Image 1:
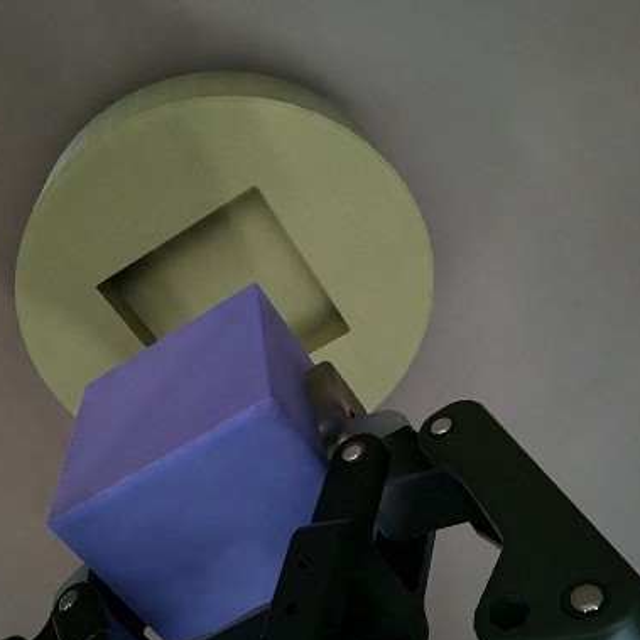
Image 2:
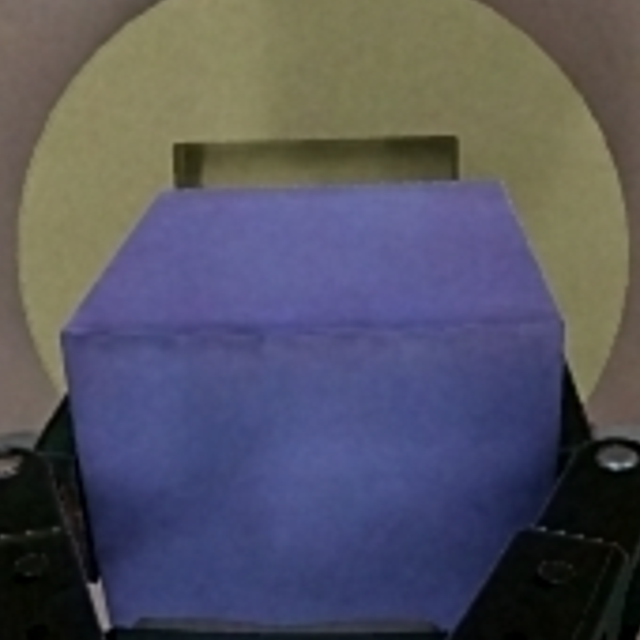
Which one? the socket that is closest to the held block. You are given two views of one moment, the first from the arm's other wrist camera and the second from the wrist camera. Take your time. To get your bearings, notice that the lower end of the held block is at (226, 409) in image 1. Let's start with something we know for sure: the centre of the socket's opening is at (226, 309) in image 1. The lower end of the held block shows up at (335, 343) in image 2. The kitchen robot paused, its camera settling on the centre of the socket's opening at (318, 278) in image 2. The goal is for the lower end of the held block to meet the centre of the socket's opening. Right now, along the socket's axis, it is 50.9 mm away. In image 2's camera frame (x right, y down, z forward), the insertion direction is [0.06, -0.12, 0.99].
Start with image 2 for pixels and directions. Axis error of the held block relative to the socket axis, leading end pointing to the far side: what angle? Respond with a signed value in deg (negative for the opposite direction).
-3
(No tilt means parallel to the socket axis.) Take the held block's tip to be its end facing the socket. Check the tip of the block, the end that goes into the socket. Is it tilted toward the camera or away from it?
Toward the camera
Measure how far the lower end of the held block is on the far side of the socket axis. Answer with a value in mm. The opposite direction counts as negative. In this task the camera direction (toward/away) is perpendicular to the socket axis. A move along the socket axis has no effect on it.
-5
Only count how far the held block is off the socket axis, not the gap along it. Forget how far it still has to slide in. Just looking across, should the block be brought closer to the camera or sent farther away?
farther away
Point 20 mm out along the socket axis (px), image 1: (229, 337)
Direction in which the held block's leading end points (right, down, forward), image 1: [-0.01, -0.46, 0.89]
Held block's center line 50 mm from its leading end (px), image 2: (322, 497)
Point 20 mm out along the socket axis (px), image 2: (314, 307)
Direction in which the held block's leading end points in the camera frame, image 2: [0.07, -0.17, 0.98]
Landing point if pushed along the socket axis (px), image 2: (342, 260)
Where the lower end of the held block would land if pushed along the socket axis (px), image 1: (219, 325)
